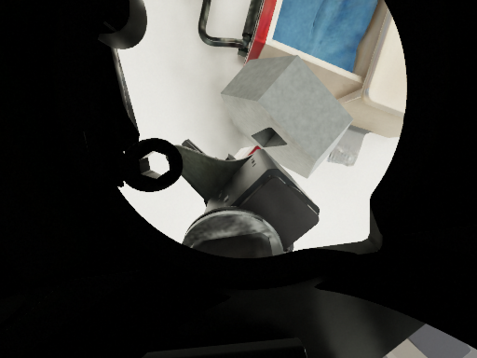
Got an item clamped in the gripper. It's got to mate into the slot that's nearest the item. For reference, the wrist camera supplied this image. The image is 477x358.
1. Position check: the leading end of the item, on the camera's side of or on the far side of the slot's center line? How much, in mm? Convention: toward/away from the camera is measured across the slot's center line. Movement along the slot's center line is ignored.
Hard to tell from this view: probably between 8.0 mm to the camera's side and 10.0 mm to the far side. I'd look again from closer, or from another side.
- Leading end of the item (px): (254, 151)
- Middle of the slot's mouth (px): (266, 139)
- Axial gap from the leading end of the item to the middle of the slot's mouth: 19.3 mm
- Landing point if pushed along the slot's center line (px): (266, 138)
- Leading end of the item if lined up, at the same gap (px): (254, 153)
